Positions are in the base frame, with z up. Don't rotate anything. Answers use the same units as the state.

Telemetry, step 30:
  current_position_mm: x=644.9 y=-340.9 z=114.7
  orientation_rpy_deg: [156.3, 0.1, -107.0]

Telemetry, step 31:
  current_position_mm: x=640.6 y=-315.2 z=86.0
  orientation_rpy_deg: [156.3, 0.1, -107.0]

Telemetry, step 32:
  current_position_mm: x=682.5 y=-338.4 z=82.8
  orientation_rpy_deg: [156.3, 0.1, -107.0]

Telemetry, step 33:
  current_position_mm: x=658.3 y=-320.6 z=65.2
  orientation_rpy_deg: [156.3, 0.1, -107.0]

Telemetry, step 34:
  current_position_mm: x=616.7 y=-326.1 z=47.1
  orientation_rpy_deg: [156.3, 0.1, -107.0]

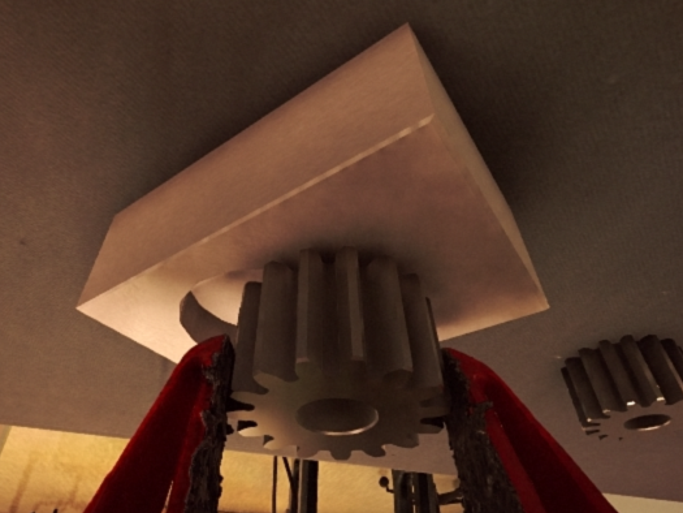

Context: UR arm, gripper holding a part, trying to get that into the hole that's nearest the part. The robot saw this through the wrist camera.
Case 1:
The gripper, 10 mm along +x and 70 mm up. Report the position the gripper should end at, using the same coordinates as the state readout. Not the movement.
x=626.7 y=-326.1 z=117.1
